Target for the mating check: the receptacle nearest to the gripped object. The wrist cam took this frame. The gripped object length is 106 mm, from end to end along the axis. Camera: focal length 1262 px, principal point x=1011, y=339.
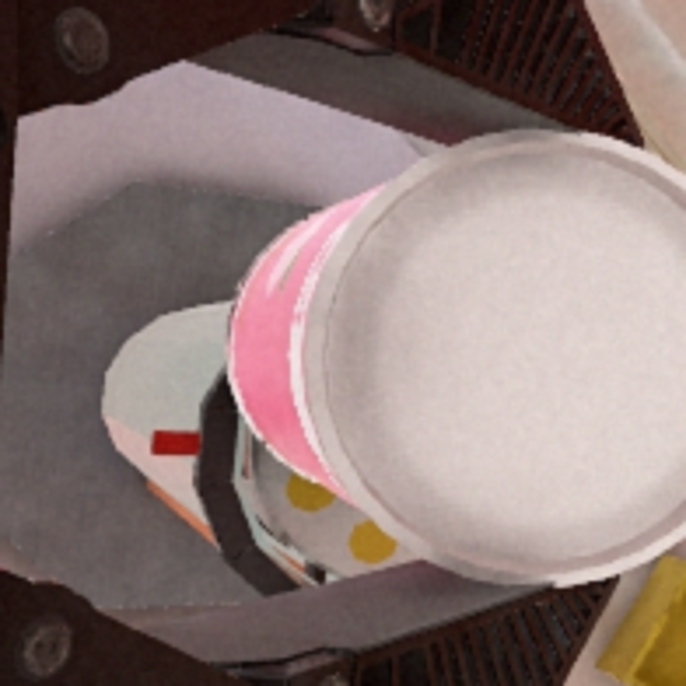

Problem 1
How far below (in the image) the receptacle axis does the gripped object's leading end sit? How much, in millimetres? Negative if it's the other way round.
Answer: -21.7
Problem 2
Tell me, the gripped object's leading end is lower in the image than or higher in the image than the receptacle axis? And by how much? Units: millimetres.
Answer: higher, 21.7 mm
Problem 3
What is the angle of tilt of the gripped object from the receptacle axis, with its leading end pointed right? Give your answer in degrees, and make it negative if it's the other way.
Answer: 2.9
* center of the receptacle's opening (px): x=421, y=452
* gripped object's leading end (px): x=402, y=347
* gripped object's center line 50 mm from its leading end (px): x=463, y=351
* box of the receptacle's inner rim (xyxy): [237, 293, 578, 610]
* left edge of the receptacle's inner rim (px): x=235, y=462
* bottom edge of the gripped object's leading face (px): x=402, y=498
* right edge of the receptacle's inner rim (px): x=580, y=443
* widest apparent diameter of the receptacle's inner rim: 342 px
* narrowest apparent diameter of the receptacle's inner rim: 313 px
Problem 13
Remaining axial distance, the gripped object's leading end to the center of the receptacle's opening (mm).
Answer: Unclear from this far: about 0 to 26 mm. A closer look would settle it.
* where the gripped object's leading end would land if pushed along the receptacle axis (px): x=397, y=346
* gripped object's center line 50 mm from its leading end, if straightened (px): x=479, y=349
